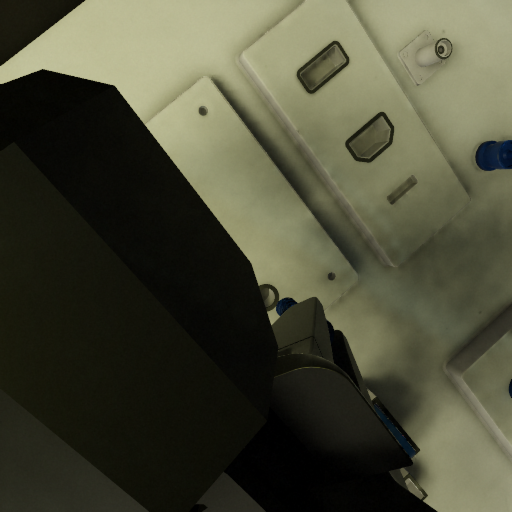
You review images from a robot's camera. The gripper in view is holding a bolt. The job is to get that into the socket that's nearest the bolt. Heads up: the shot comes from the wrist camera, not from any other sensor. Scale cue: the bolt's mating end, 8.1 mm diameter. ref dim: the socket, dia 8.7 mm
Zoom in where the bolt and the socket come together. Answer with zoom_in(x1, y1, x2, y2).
zoom_in(220, 240, 320, 340)
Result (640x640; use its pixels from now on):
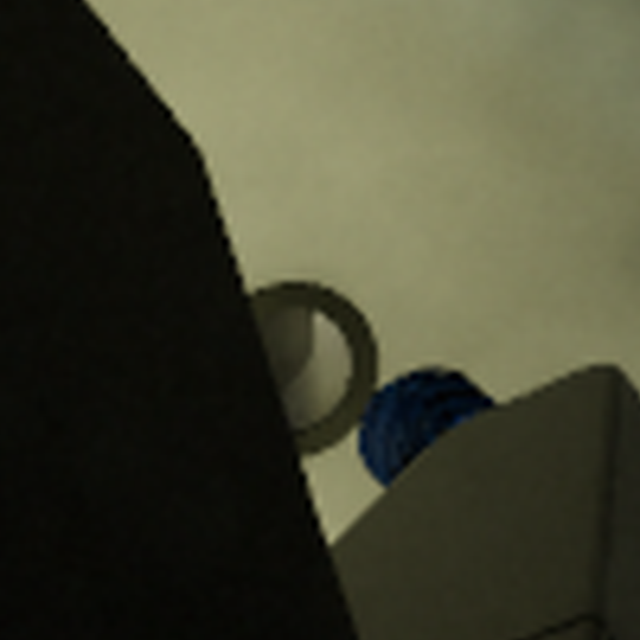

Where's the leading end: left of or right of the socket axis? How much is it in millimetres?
0.5 mm right

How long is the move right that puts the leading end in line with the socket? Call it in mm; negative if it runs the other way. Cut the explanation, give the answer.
-0.5

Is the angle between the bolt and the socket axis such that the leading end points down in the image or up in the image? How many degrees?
Hard to tell from this view: probably between 19° up and 17° down. A closer look or another angle would help.

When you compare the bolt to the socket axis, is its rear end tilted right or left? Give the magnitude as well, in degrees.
Hard to tell from this view: probably between 20° left and 16° right. I'd look again from closer, or from another side.

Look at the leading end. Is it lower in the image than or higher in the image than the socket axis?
higher

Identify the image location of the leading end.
(420, 428)

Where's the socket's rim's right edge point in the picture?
(353, 367)

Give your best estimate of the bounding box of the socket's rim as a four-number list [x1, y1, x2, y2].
[228, 309, 353, 434]

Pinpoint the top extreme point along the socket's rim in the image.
(290, 308)

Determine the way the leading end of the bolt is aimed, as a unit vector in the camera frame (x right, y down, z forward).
[-0.30, -0.24, 0.92]

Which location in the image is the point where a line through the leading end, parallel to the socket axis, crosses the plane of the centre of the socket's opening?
(297, 316)
